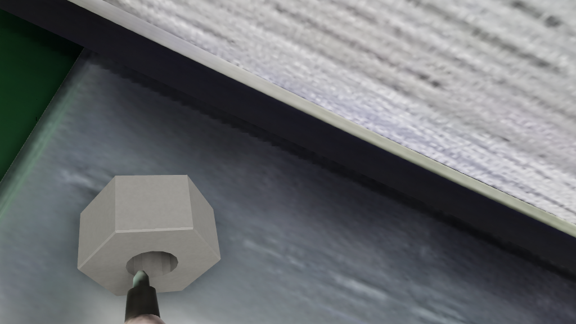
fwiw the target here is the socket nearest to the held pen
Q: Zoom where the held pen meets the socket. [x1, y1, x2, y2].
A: [60, 174, 210, 324]
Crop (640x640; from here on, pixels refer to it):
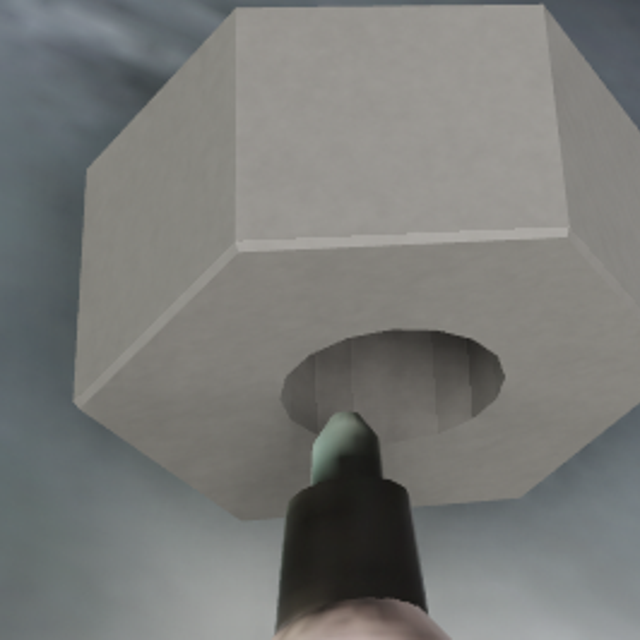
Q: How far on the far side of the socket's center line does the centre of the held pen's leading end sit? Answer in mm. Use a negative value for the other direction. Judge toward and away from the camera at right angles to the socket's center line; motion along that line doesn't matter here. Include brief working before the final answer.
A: Leading end at [345, 418], socket at [394, 388]
Gap along the axis ≈ 3.0 mm
Pushed straight in, it lands at [344, 380]
Its miss has a component of 12.1 px toward the camera
Scale that way ≈ 7.45 px/mm
Offset = 12.1 / 7.45 = 1.6 mm
Answer: -1.6
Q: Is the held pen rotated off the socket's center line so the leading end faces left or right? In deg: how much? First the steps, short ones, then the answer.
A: Leading end at [345, 418]
10 mm back along its center line: [350, 553]
If it were straight, that would be at [350, 553]
The difference has a component of 0.2 px left
At about 16.03 px/mm, that's 0.2 / 16.03 = 0.0 mm
Its rear end leans asin(0.0 / 10) = 0° that way
Answer: 0 degrees
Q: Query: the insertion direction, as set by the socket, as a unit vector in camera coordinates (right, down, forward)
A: [-0.22, -0.74, 0.63]
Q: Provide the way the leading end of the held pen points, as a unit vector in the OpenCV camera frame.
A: [-0.21, -0.75, 0.63]
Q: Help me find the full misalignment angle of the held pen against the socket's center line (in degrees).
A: 1
